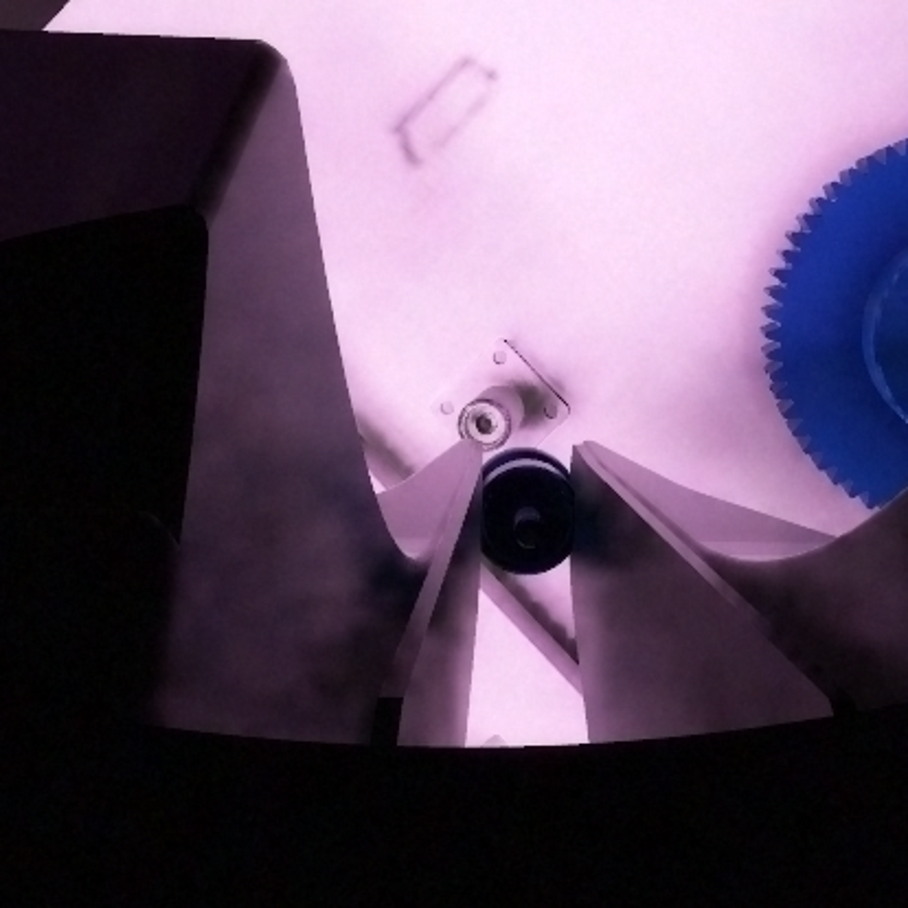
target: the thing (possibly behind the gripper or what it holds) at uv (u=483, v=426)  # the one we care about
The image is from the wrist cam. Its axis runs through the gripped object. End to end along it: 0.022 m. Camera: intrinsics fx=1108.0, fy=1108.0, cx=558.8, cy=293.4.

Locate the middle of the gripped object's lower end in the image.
[523, 499]
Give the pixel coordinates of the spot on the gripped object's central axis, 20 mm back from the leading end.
[529, 529]
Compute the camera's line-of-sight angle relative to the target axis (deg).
14 degrees
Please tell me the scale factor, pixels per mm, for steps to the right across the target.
6.5
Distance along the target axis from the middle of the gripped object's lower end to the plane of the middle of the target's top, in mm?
Can't tell exactly from nearly end-on: probably 22 to 40 mm. A side view would help.
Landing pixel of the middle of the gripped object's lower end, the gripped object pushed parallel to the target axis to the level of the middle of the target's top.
[547, 455]
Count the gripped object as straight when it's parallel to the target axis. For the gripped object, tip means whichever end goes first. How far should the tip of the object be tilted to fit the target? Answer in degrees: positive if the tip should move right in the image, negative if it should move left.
+10°
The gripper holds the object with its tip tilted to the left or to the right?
The tip is tilted to the left.
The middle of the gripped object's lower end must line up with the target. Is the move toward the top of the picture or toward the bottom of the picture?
up
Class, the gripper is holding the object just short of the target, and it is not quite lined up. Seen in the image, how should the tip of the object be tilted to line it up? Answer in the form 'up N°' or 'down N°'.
up 5°
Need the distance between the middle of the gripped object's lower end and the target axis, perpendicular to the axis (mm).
11 mm
